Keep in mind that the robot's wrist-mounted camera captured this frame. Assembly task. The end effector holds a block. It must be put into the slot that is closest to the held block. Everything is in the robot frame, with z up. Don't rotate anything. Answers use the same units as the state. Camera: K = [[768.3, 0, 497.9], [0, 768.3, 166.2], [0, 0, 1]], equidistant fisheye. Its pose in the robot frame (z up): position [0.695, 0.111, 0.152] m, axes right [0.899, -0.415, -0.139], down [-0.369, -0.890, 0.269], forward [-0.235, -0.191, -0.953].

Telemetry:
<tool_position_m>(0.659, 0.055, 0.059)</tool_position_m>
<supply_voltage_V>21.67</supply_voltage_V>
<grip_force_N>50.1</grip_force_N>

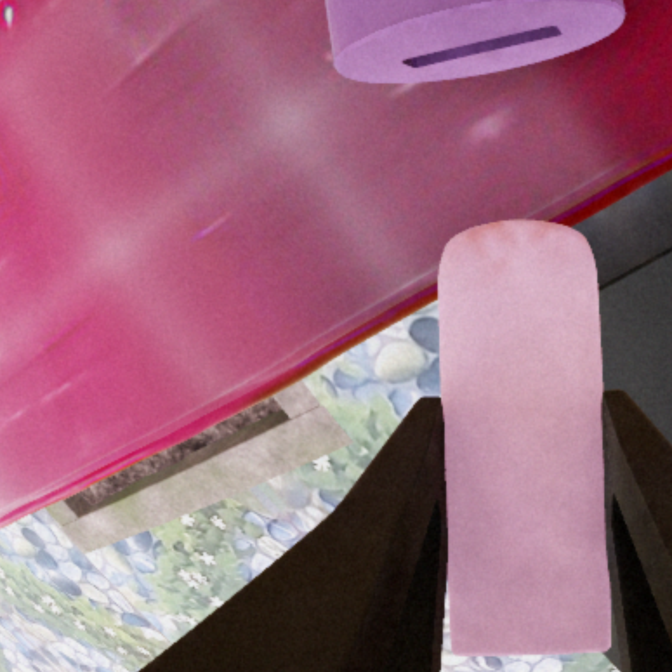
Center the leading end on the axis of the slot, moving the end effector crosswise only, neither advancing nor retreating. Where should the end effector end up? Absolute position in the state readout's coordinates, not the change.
(0.659, 0.056, 0.062)
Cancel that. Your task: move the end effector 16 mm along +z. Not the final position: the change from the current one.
(0.000, 0.000, 0.016)
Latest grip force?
50.1 N
